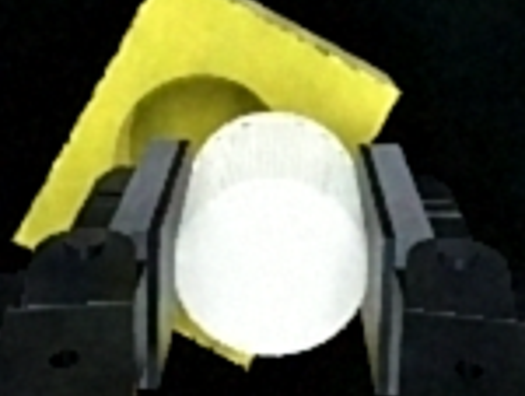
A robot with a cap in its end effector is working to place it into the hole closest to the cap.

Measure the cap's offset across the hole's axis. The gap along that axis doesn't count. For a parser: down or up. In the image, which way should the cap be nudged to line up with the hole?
up
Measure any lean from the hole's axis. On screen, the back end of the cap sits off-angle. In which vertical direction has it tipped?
Down
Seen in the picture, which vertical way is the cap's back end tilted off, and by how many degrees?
Down, 12°
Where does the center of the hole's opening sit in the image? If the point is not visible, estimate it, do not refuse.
(200, 161)
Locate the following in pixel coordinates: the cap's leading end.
(273, 190)
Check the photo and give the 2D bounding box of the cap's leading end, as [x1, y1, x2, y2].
[189, 111, 357, 266]
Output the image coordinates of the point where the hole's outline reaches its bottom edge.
(200, 248)
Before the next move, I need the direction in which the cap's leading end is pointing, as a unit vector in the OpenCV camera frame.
[-0.01, -0.23, 0.97]
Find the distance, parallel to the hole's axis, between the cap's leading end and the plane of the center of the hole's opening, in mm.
Can't tell exactly when looking along the axis: roughly 0 to 16 mm. A side view would settle it.
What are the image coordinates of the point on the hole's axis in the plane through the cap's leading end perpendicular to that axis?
(197, 169)
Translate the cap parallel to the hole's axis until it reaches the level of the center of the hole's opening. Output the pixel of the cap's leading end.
(274, 182)
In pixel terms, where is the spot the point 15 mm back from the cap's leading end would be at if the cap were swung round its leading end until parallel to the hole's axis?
(271, 216)
